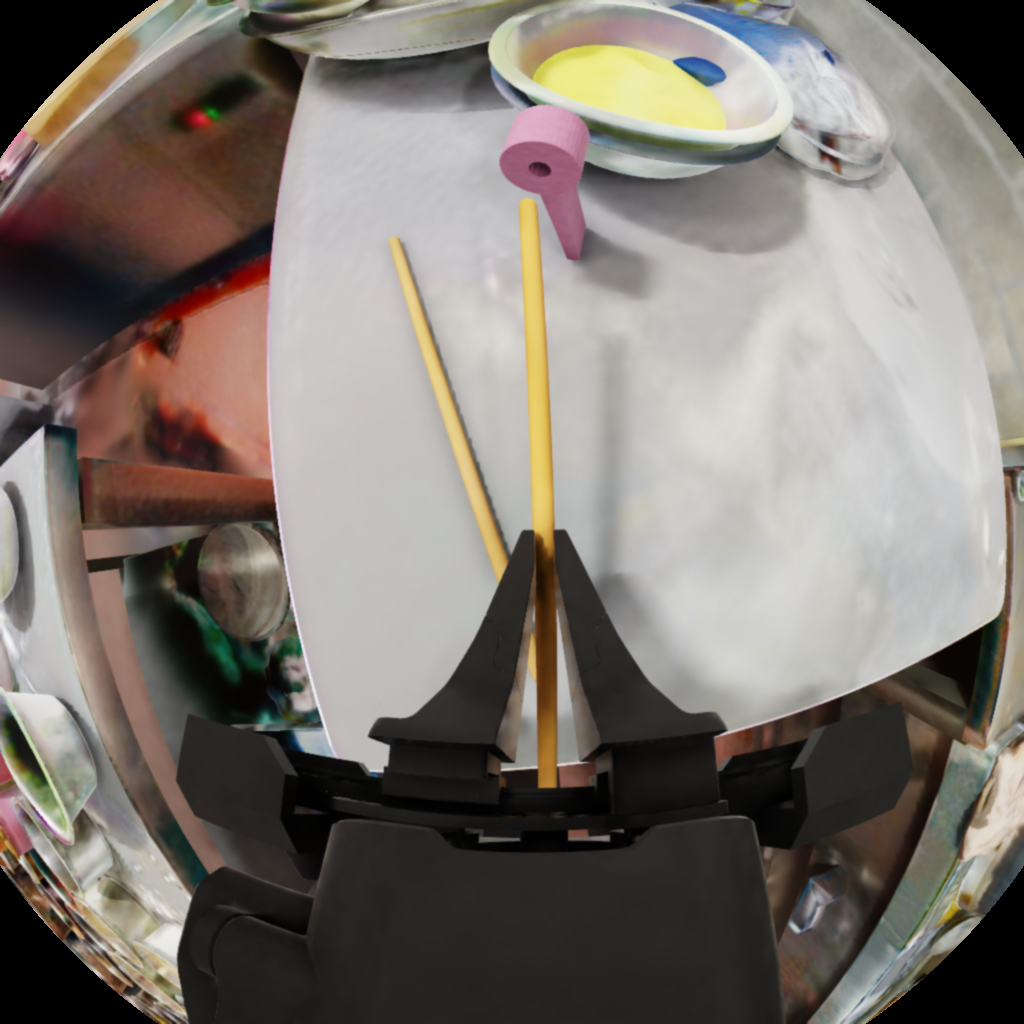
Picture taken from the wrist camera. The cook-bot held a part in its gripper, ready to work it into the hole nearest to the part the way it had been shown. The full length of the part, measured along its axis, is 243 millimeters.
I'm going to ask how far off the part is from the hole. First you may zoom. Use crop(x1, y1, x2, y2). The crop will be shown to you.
crop(430, 100, 590, 260)
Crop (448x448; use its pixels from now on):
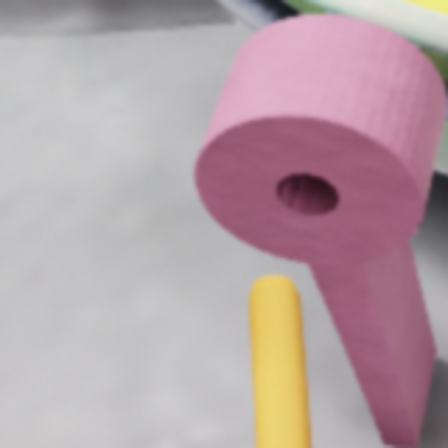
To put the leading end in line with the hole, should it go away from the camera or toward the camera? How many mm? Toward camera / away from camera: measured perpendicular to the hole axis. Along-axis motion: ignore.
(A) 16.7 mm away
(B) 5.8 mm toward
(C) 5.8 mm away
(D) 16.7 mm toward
C
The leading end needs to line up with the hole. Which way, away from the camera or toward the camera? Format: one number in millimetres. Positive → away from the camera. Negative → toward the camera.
5.8
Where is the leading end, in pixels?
(273, 285)
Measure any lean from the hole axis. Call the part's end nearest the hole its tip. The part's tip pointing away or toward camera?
toward
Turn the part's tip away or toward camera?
away
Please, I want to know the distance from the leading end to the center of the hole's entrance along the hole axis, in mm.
23.9
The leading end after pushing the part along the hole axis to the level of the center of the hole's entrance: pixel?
(308, 167)
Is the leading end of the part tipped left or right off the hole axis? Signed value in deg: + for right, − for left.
-16
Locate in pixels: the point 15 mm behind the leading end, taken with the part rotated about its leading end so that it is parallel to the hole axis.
(248, 371)
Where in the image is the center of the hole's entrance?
(307, 194)
